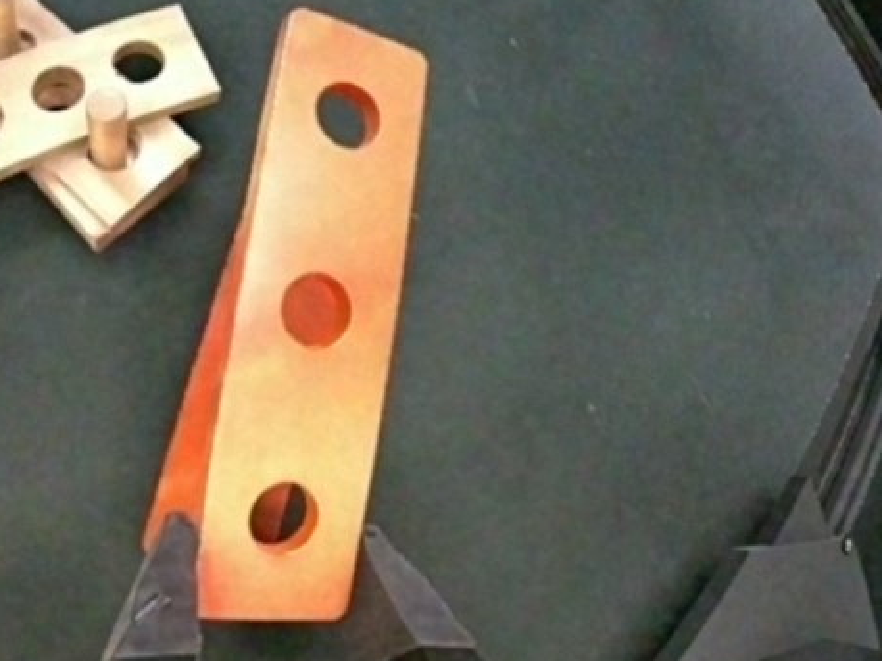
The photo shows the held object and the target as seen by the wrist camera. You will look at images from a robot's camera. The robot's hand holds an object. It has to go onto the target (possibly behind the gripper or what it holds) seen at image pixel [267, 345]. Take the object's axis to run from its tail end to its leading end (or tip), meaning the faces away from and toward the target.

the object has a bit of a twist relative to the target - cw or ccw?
ccw
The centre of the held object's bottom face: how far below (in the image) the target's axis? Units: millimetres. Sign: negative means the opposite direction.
0.3
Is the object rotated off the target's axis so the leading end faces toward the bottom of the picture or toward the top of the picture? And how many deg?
10 degrees up
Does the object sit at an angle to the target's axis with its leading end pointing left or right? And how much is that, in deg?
8 degrees left
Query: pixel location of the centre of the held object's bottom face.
(309, 314)
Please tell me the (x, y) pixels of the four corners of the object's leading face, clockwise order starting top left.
(281, 16), (420, 67), (332, 608), (180, 606)
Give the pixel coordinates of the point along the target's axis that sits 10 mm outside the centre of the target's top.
(276, 338)
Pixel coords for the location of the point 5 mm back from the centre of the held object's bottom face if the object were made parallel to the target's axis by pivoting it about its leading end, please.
(317, 308)
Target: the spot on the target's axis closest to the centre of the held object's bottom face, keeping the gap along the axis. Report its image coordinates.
(311, 313)
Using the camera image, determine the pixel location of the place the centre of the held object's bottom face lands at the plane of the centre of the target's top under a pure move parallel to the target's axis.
(265, 346)
